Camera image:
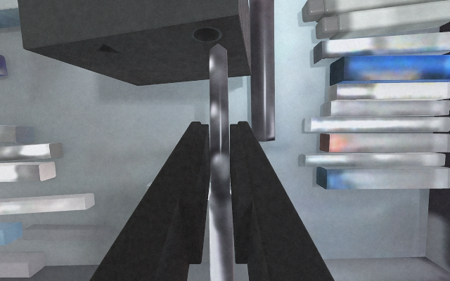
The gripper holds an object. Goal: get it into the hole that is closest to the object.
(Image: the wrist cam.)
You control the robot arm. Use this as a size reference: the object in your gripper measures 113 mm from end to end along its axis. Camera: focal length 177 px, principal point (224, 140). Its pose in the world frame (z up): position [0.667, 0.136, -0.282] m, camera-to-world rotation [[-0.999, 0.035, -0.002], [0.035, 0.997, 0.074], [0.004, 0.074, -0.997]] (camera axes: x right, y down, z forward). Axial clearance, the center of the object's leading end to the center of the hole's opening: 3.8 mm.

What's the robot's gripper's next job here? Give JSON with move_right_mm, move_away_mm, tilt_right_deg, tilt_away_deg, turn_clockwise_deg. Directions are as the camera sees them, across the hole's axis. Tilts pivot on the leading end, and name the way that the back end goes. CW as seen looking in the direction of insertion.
{"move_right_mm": -4.9, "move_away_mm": -0.5, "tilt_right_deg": 1, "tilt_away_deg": 7, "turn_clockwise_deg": 0}
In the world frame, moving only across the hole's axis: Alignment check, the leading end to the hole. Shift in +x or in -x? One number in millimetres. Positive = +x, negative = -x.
5
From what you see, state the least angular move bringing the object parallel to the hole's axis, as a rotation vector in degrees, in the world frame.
[-7, 0, 1]
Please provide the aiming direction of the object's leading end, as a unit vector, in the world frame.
[-0.02, -0.99, -0.13]
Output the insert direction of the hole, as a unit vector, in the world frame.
[0.00, -1.00, 0.00]
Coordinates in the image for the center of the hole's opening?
(206, 35)
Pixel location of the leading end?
(218, 44)
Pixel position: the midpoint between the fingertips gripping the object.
(219, 147)
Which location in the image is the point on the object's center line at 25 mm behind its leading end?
(219, 99)
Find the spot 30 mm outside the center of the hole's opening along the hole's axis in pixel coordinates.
(209, 103)
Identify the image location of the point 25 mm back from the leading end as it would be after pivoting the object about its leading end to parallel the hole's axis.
(220, 100)
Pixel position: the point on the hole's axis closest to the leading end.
(206, 43)
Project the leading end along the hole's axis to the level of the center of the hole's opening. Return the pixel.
(217, 35)
